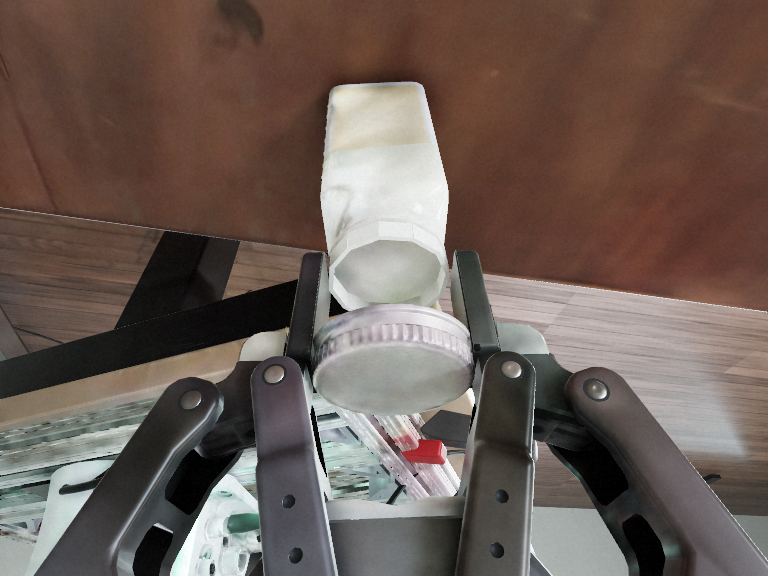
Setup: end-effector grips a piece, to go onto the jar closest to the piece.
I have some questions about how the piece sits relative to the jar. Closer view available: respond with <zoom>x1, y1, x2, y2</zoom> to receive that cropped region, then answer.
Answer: <zoom>270, 170, 510, 410</zoom>
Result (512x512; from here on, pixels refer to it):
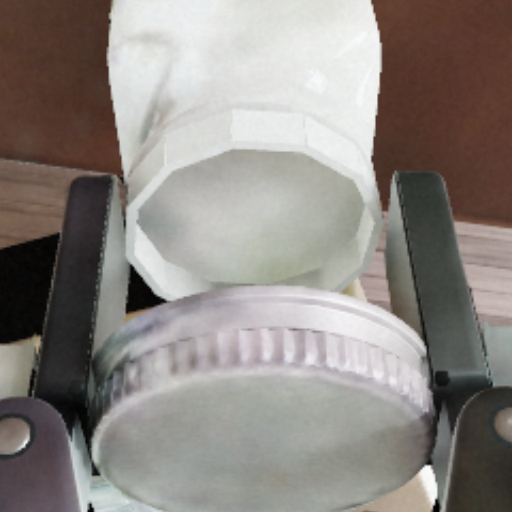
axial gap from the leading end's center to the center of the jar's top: 25.9 mm
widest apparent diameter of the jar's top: 258 px
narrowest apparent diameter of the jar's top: 179 px
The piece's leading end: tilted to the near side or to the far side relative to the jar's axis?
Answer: near side
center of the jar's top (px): [253, 239]
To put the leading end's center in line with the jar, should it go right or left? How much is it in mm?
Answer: right, 0.3 mm
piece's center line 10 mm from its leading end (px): [263, 456]
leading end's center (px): [259, 385]
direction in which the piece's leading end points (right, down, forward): [-0.03, -0.78, 0.63]
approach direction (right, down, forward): [-0.04, -0.73, 0.68]
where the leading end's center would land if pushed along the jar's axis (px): [251, 240]
